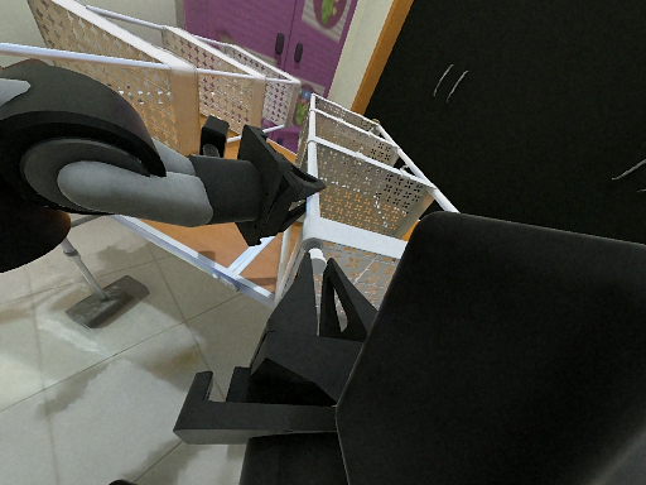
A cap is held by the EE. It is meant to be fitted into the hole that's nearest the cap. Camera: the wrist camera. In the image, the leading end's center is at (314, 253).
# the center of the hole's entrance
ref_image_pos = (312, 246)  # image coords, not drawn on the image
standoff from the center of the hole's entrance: 0.0085 m
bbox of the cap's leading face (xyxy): [307, 247, 322, 259]
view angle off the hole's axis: 45°
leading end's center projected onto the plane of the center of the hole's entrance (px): (314, 246)
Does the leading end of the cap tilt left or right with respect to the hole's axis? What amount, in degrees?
1° left
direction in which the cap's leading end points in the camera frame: [-0.05, -0.60, 0.80]
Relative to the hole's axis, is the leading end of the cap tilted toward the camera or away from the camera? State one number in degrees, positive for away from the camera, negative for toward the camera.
7
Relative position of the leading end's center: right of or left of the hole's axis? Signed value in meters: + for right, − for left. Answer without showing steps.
0.0018
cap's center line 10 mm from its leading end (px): (315, 261)
